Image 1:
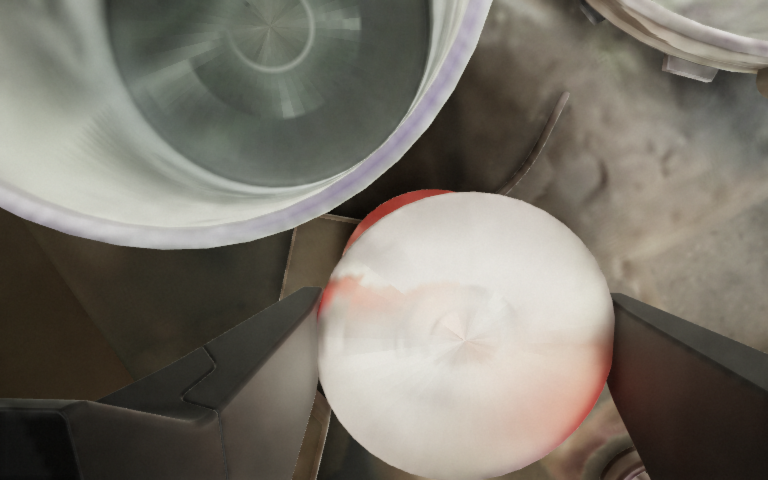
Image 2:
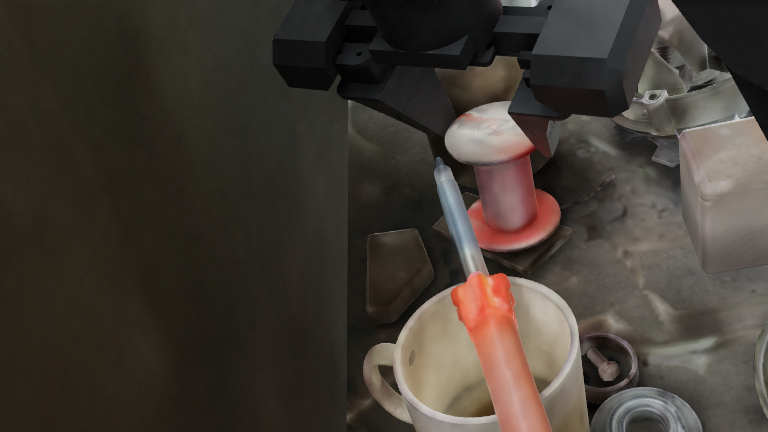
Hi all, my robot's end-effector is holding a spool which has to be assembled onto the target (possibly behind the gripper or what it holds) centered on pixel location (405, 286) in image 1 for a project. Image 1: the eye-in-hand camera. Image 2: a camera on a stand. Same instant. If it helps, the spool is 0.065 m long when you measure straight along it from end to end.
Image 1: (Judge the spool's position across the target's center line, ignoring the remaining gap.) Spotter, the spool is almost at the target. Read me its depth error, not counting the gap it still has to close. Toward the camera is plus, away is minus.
+1.0 mm

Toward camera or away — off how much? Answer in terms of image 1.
1.0 mm toward the camera.

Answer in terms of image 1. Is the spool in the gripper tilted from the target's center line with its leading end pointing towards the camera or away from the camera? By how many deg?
Away, 4°

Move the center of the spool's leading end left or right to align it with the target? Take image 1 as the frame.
Left

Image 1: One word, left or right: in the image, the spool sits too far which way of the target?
right
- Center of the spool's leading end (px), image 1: (429, 279)
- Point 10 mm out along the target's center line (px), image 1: (407, 294)
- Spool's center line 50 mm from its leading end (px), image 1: (450, 320)
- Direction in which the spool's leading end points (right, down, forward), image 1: [0.00, -0.10, 0.99]
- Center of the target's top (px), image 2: (499, 228)
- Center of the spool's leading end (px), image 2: (511, 220)
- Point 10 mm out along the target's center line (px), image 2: (497, 216)
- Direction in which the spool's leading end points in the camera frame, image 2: [0.24, 0.74, 0.63]
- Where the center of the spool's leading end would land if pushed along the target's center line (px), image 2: (513, 226)
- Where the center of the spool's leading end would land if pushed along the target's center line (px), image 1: (427, 275)

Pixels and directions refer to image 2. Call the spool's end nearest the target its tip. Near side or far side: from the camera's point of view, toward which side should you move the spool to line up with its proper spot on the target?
Far side

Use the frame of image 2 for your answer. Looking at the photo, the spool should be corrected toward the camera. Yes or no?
No
